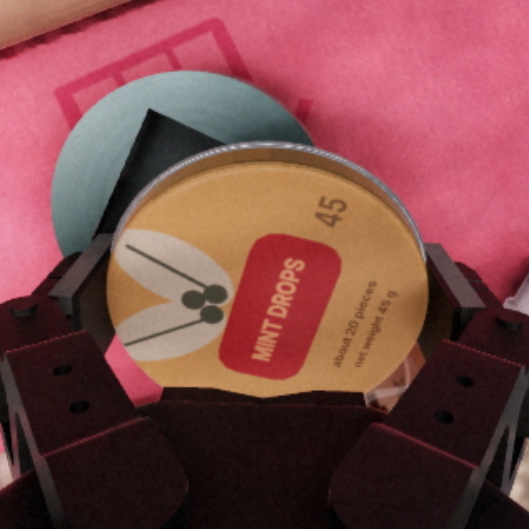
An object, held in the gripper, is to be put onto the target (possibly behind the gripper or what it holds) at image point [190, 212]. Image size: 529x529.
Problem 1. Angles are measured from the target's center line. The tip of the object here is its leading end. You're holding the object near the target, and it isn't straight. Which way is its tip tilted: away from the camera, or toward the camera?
toward

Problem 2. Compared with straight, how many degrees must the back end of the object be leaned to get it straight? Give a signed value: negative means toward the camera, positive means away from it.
-13.6°

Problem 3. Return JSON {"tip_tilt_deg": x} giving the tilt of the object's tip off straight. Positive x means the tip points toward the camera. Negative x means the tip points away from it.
{"tip_tilt_deg": 13.6}

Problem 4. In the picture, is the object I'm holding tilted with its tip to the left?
Yes

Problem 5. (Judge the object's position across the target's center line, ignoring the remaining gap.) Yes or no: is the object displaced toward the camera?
No

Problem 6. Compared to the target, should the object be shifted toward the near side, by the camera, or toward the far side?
Toward the near side, 9.0 mm.

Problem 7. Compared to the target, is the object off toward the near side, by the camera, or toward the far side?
Toward the far side, 9.0 mm.

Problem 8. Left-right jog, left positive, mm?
23.7 mm

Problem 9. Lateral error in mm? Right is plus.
23.7 mm

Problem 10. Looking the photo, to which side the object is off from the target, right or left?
Right
